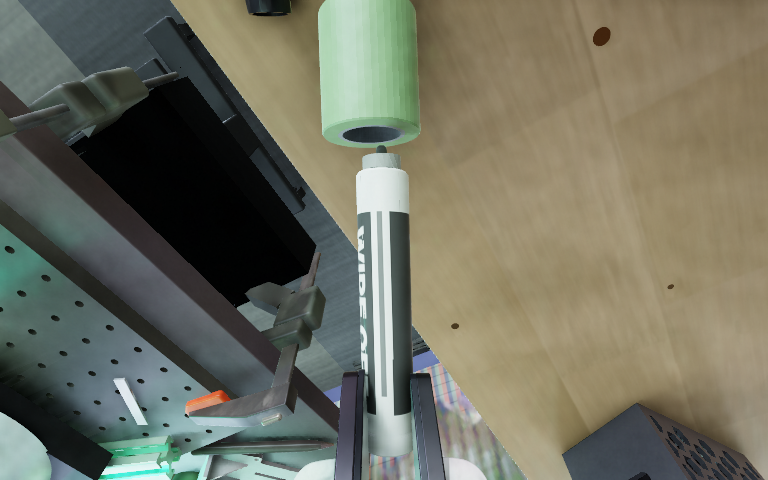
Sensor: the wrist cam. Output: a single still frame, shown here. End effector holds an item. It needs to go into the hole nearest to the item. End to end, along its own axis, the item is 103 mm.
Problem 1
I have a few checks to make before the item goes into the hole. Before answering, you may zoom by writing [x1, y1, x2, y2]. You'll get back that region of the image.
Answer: [160, 30, 470, 340]
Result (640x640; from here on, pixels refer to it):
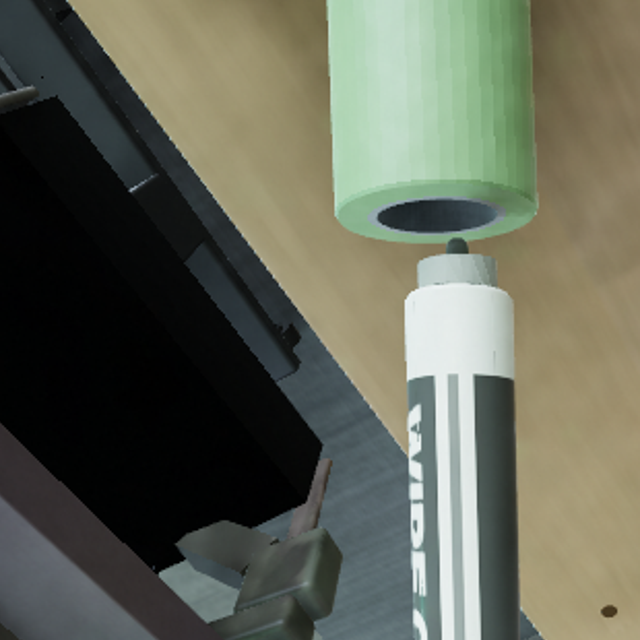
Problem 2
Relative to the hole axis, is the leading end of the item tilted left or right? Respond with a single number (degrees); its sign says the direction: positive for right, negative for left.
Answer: 0.8
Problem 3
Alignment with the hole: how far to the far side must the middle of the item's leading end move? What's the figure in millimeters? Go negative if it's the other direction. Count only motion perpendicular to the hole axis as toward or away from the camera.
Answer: 4.0
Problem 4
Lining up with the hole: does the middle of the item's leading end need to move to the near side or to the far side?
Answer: Far side
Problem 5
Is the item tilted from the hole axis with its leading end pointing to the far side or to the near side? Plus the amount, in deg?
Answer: Far side, 0.3 degrees
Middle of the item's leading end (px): (456, 237)
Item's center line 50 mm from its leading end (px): (464, 541)
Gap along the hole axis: 4.7 mm
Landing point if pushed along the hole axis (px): (455, 209)
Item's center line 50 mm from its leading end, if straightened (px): (468, 540)
